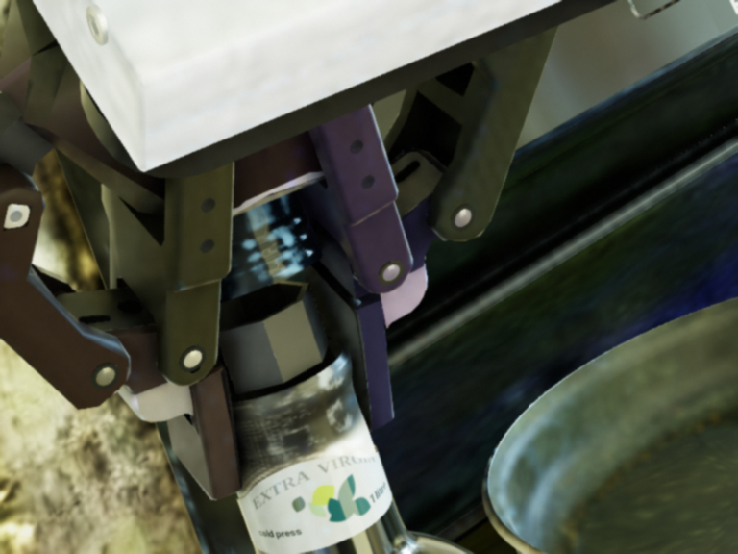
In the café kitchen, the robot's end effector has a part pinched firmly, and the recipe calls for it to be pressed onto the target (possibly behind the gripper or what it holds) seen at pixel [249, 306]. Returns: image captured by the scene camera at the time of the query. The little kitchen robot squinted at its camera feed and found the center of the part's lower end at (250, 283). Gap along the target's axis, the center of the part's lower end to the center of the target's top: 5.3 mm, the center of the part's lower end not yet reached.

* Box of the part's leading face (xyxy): [178, 253, 323, 313]
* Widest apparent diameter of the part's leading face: 156 px
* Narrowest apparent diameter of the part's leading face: 16 px
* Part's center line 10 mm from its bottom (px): (233, 238)
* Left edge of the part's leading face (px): (178, 312)
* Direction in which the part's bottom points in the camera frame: [0.36, 0.93, 0.12]
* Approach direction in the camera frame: [0.30, 0.91, 0.29]
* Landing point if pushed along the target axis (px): (258, 306)
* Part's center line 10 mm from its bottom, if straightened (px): (235, 239)

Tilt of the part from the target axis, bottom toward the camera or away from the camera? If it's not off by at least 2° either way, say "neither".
Toward

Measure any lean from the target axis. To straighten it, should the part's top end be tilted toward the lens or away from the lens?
Toward the lens, 9.6 degrees.

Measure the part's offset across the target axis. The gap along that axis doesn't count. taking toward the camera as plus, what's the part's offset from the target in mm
+2.8 mm

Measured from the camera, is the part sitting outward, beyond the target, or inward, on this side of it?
Inward
